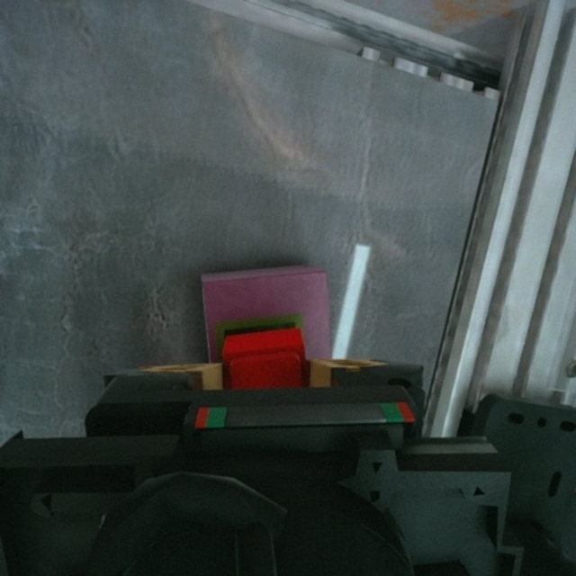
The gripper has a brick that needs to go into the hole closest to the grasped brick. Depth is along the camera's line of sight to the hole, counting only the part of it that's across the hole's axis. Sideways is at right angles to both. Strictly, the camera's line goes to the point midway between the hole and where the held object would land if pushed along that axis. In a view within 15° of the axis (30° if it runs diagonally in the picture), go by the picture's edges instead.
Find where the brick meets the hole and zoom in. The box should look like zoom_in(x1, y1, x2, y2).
zoom_in(170, 280, 340, 450)
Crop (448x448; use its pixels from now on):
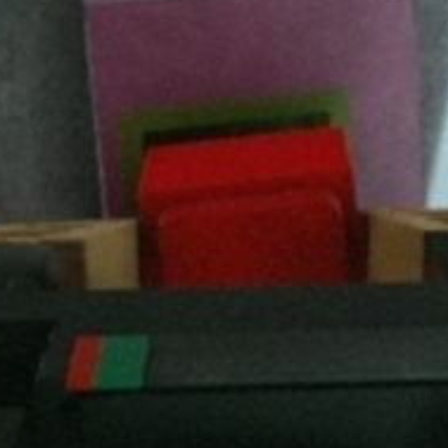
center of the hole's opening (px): [244, 213]
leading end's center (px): [257, 227]
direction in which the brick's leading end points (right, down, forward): [-0.05, -0.24, 0.97]
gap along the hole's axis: 9 mm
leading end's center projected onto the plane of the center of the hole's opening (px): [248, 211]
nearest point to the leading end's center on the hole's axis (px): [252, 229]

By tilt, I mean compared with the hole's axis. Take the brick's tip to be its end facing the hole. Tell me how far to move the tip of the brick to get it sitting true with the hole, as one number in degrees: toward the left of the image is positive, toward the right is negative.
11°

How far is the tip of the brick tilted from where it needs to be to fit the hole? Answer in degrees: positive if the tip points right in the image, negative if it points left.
+11°

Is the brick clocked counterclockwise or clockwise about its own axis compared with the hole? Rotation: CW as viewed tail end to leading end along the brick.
counterclockwise

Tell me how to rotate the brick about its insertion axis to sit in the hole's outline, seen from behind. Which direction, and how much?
Clockwise, 3 degrees

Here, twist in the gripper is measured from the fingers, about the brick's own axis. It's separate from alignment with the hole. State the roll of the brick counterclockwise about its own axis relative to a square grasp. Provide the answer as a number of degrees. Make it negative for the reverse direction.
6
